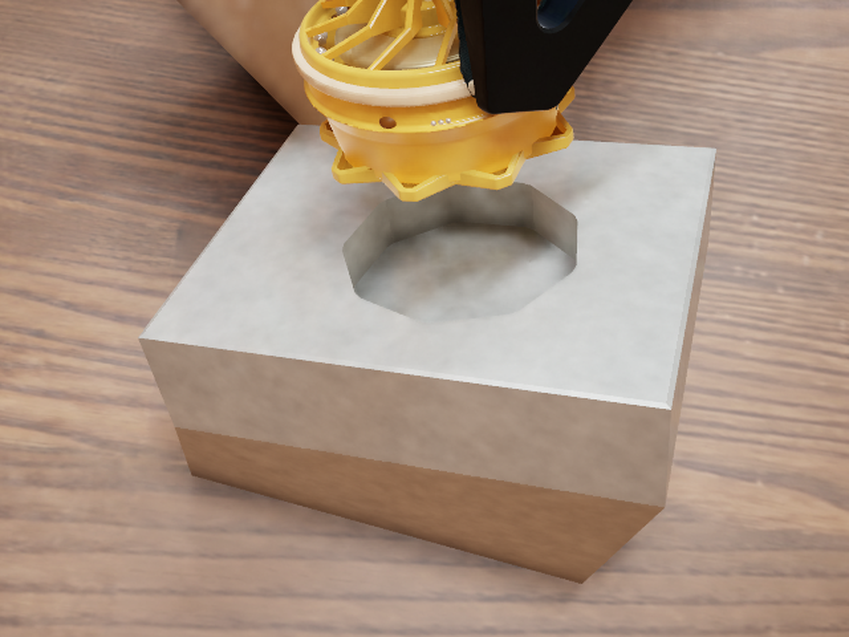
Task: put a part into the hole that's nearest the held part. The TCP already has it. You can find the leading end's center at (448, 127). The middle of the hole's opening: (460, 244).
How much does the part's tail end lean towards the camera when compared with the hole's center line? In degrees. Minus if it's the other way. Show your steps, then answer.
Leading end at (448, 127)
20 mm back along its center line: (433, 33)
If it were straight, that would be at (437, 31)
The difference has a component of 1.3 px towards the camera
At about 2.38 px/mm, that's 1.3 / 2.38 = 0.5 mm
Its tail end leans asin(0.5 / 20) = 1° that way, so its leading end points away from the camera
Answer: +1

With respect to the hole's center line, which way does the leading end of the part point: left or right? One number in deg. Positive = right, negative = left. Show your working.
Leading end at (448, 127)
20 mm back along its center line: (433, 33)
If it were straight, that would be at (437, 31)
The difference has a component of 4.3 px left
At about 5.49 px/mm, that's 4.3 / 5.49 = 0.8 mm
Its tail end leans asin(0.8 / 20) = 2° that way, so its leading end points right
Answer: +2
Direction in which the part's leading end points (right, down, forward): [0.16, 0.73, 0.67]
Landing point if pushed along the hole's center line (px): (462, 244)
